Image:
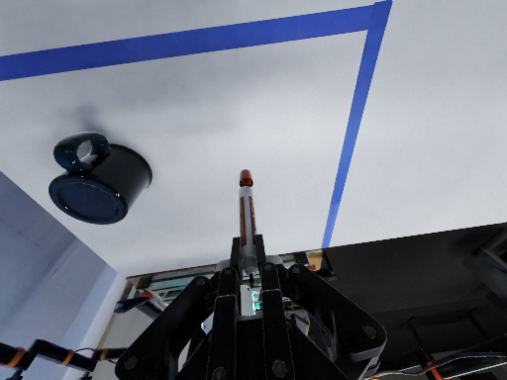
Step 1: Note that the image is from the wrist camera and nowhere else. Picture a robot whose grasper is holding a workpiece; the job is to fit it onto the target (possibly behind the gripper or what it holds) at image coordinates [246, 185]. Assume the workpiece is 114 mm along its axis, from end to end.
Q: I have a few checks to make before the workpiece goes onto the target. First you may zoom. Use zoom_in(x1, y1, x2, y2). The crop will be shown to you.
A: zoom_in(200, 150, 300, 250)
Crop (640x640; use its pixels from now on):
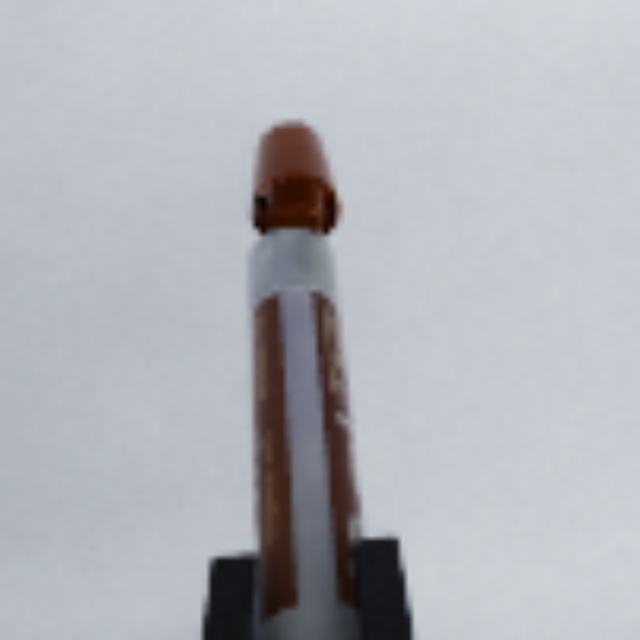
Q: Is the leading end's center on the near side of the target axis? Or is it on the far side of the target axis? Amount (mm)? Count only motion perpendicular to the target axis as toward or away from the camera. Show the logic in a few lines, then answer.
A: Leading end at (291, 260), target at (297, 227)
Gap along the axis ≈ 3.3 mm
Pushed straight on, it lands at (290, 250)
Its miss has a component of 22.6 px to the far side
Scale that way ≈ 4.04 px/mm
Offset = 22.6 / 4.04 = 5.6 mm
So: 5.6 mm to the far side
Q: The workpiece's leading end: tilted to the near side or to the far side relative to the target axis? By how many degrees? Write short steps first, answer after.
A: Leading end at (291, 260)
50 mm back along its center line: (305, 462)
If it were straight, that would be at (306, 448)
The difference has a component of 15.1 px to the far side
At about 4.18 px/mm, that's 15.1 / 4.18 = 3.6 mm
Its back end leans asin(3.6 / 50) = 4° that way, so its leading end points to the near side
So: 4° to the near side
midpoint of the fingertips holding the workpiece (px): (313, 598)
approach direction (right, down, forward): [-0.09, -0.61, 0.79]
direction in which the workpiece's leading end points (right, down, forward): [-0.08, -0.66, 0.74]
